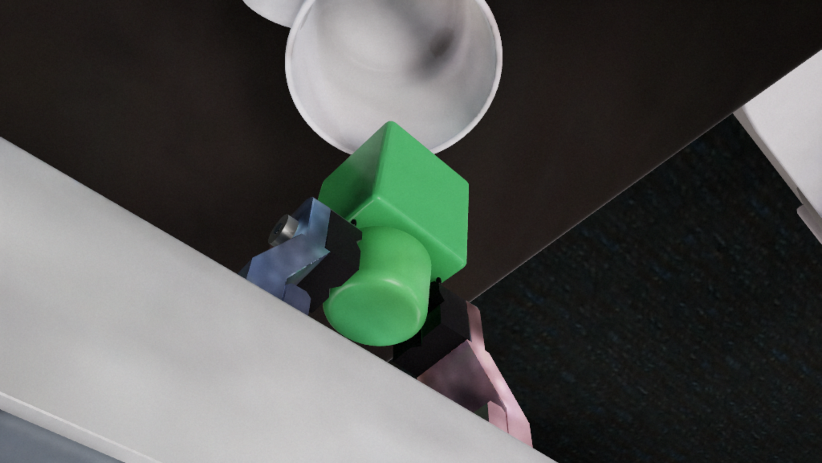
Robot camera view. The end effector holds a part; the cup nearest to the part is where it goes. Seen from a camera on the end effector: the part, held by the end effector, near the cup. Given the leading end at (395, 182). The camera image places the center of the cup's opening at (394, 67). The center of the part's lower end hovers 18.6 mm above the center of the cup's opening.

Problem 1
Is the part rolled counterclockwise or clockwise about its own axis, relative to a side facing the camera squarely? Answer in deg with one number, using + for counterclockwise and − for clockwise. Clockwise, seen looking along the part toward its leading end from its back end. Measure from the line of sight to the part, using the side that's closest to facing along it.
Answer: -34

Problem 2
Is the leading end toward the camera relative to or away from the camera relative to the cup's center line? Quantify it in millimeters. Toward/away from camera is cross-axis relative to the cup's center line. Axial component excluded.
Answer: away, 28 mm

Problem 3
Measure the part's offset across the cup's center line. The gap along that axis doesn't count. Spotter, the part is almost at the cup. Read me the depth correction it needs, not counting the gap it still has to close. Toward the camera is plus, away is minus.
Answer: +28 mm

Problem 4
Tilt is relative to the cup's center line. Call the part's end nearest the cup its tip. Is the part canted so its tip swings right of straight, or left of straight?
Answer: Right

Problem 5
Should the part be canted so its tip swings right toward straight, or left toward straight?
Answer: Left

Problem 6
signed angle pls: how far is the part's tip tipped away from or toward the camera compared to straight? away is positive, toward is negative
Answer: -4°

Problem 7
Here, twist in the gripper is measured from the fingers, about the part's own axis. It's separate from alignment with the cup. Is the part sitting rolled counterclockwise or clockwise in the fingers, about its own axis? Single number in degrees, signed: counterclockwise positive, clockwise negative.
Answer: -1

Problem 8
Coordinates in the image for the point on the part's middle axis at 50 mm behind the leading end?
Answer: (375, 306)

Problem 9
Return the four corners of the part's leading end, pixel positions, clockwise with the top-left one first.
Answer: (320, 181), (390, 116), (472, 183), (399, 240)

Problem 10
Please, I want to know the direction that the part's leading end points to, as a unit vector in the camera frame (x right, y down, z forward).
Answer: [0.08, -0.64, 0.76]

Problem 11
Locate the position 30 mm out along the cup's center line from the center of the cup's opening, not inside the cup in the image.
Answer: (397, 115)

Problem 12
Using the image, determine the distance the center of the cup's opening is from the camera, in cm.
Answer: 20.9 cm

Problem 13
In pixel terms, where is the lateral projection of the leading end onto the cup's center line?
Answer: (396, 95)

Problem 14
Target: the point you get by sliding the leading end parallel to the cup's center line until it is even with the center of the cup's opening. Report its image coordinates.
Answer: (393, 150)
